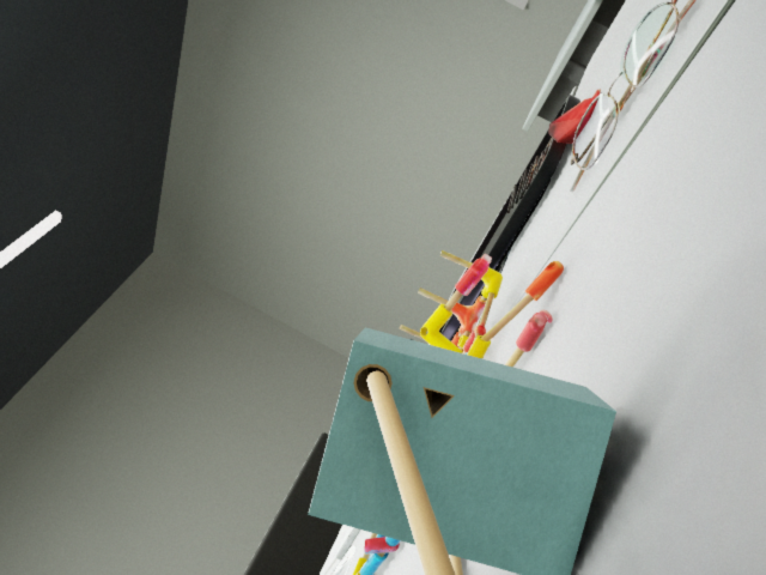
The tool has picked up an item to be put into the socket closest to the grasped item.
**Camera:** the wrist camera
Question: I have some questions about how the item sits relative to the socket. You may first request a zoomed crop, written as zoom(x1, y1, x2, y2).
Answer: zoom(260, 290, 430, 460)
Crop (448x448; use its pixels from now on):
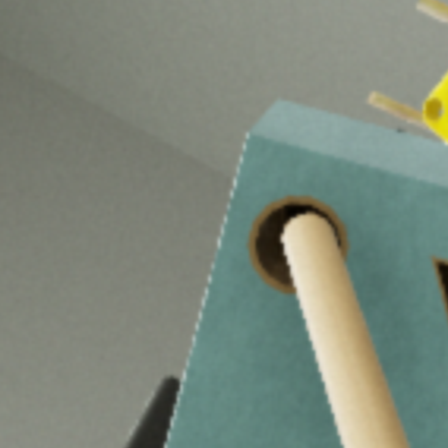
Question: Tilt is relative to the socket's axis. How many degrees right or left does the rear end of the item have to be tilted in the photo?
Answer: 12° left.
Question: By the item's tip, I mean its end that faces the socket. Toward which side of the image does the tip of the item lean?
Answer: Left
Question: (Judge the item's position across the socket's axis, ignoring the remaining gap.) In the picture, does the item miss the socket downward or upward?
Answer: It misses upward in the picture.
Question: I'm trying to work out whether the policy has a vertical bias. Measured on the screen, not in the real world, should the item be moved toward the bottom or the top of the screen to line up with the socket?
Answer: Bottom
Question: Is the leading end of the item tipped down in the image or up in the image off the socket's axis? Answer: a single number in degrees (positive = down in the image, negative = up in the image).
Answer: -18
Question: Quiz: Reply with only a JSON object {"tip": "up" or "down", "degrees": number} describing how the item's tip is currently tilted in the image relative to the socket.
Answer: {"tip": "up", "degrees": 18}
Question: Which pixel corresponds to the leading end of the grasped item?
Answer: (307, 234)
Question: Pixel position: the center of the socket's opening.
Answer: (298, 245)
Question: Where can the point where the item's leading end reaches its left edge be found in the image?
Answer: (281, 237)
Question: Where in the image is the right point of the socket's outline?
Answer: (341, 245)
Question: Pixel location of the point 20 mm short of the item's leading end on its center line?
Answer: (343, 345)
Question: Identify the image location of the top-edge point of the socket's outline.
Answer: (298, 202)
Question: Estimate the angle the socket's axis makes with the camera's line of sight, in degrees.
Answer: 10
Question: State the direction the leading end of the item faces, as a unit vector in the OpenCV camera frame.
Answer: [-0.16, -0.35, 0.92]
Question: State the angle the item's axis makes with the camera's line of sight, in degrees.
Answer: 29
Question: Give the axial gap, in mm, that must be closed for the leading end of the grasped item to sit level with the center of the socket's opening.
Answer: Can't tell exactly from nearly end-on: probably 12 to 34 mm. A look from the side would help.
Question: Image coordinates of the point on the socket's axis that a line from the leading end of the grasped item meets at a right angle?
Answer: (285, 274)
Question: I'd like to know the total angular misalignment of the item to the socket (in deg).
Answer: 22
